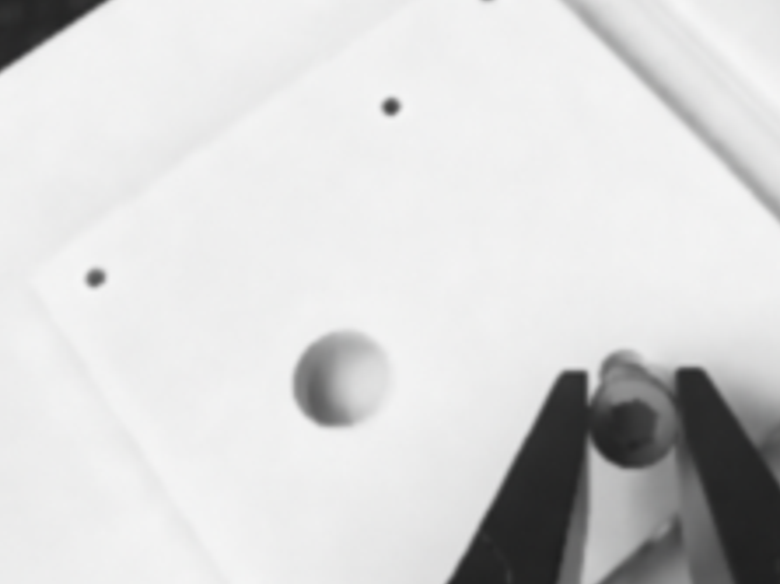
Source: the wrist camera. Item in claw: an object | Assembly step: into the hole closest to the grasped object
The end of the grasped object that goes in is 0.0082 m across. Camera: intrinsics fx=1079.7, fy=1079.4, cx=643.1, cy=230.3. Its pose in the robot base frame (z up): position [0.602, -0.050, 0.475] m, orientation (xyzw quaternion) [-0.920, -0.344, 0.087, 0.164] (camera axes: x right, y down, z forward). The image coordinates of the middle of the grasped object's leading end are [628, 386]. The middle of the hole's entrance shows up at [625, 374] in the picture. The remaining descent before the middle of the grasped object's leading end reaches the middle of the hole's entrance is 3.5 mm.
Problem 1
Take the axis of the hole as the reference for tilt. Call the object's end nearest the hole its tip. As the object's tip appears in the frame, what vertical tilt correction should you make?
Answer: Tip tilted down

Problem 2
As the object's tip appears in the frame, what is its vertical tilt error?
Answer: Tip tilted up

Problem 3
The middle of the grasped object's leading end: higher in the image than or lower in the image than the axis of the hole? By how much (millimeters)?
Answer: 2.9 mm lower

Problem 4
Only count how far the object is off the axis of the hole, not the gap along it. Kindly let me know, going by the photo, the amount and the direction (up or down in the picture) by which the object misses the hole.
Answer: Down, 2.9 mm

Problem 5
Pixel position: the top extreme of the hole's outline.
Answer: [625, 349]

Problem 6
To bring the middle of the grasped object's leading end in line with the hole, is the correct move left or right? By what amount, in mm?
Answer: 0.7 mm left

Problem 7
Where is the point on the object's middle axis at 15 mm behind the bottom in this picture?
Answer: [630, 405]

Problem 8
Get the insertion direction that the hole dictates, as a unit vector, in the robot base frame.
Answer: [0.00, 0.00, -1.00]

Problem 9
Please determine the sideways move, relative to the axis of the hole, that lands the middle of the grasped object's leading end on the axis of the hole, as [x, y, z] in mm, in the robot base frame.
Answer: [-2.4, 1.8, 0.0]

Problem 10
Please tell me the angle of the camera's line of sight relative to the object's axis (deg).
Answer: 11

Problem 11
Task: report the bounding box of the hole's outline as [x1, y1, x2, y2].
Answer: [599, 349, 651, 400]

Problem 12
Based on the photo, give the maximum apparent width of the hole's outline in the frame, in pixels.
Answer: 52

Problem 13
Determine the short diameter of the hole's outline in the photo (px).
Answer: 50

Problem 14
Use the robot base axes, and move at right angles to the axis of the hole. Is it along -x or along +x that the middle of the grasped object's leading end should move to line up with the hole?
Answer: -x

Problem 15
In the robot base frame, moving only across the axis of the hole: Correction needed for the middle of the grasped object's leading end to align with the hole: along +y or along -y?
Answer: +y

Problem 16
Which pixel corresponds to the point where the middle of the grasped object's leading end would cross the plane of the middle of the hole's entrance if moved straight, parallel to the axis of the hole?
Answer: [629, 391]

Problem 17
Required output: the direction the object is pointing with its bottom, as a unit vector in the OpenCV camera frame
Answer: [-0.04, -0.05, 1.00]

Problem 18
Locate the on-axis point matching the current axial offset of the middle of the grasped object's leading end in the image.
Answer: [624, 369]

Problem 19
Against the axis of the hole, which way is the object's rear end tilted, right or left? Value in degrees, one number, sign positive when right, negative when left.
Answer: 5

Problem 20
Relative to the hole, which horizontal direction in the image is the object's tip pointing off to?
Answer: Left
